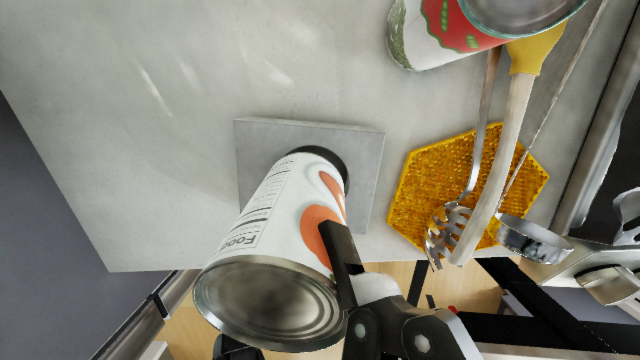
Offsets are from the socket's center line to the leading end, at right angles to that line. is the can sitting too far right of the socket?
no
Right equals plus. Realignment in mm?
4.8 mm
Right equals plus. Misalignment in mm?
-4.8 mm
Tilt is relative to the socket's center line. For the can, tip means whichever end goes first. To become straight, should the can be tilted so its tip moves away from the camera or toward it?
It should be tilted so its tip moves away from the camera.
